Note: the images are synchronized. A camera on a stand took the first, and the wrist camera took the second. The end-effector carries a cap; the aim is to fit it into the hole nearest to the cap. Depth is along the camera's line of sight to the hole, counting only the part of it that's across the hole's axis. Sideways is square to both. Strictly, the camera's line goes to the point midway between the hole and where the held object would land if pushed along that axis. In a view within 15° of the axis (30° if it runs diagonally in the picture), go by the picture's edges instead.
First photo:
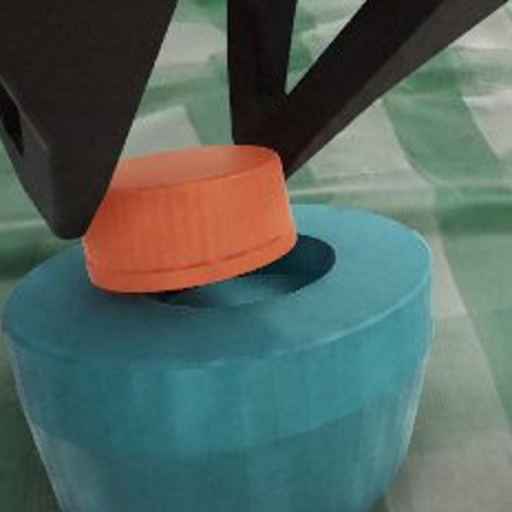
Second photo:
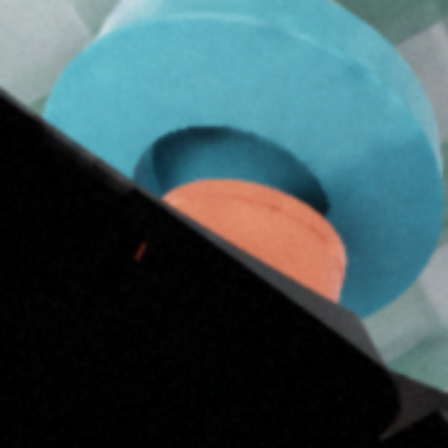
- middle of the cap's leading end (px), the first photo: (199, 253)
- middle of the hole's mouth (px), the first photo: (239, 264)
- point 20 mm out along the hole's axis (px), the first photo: (228, 160)
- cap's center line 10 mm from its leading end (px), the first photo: (187, 200)
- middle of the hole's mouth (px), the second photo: (228, 210)
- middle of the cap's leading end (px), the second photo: (246, 250)
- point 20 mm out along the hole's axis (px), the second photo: (194, 301)
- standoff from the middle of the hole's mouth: 3.5 mm
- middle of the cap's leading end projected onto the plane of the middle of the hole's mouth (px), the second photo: (250, 236)
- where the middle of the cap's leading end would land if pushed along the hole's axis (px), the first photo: (201, 271)

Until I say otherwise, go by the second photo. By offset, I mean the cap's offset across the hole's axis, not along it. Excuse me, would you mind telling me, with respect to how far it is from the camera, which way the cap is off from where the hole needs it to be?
Too far from the camera

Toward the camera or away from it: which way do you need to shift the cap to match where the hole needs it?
Toward

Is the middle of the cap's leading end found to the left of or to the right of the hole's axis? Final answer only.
right

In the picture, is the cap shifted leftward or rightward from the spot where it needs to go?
It's shifted rightward.

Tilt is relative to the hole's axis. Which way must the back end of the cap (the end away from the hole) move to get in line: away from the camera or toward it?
Toward it

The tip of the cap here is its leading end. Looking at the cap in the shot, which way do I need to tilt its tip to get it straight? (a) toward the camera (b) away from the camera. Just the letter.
b

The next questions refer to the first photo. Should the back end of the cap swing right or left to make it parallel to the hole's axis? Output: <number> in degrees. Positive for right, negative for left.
4

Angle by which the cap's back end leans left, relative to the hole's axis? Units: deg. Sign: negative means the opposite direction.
4
